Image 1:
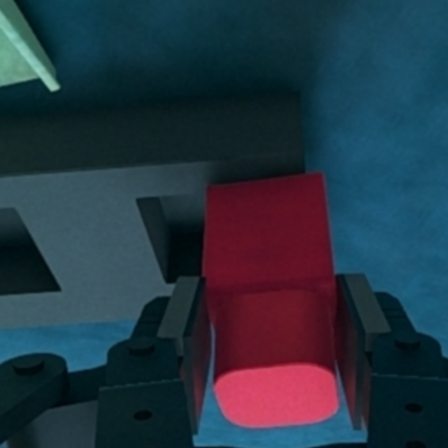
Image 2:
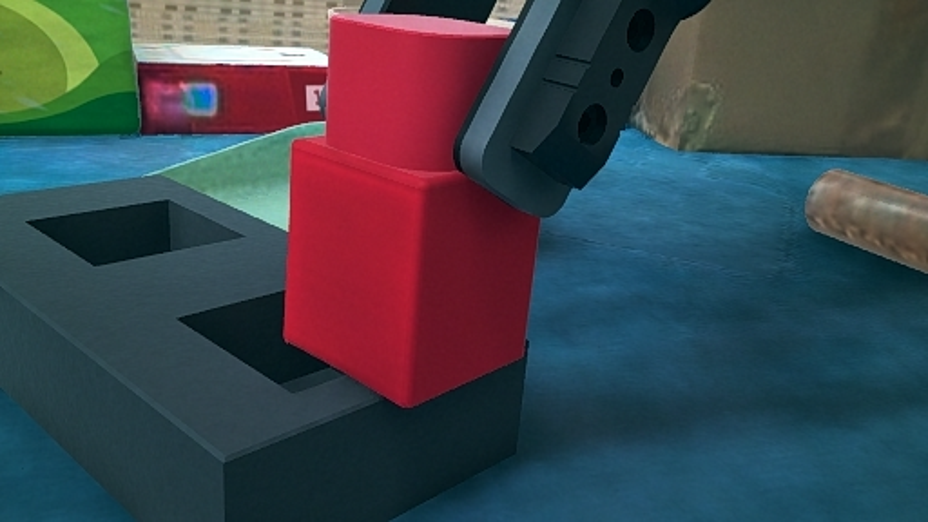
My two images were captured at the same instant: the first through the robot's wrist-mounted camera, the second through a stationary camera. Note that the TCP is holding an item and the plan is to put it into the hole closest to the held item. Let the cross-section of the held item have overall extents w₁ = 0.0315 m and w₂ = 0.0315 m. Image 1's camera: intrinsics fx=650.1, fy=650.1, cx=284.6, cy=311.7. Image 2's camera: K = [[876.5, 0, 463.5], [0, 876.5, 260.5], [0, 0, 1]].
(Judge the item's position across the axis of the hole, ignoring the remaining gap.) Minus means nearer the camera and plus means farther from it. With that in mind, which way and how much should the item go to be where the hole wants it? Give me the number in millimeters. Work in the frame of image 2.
+9.0 mm
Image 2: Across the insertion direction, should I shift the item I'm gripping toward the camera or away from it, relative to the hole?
I should shift it away from the camera.
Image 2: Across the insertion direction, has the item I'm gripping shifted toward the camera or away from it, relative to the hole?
It has shifted toward the camera.
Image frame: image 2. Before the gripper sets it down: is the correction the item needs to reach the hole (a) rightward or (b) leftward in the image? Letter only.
b
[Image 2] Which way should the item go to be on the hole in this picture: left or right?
left
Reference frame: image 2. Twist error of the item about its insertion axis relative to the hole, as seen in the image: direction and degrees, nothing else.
counterclockwise 2°
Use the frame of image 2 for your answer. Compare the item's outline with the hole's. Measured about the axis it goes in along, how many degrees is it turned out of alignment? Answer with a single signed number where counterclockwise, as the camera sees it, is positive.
+2 degrees
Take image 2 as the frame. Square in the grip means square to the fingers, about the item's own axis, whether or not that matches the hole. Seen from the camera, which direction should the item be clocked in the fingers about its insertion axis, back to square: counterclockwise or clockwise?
clockwise
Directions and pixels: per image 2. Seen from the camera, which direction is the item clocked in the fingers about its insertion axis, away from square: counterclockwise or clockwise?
counterclockwise
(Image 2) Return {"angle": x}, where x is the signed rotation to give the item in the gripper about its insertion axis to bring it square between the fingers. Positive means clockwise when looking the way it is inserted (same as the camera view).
{"angle": 7}
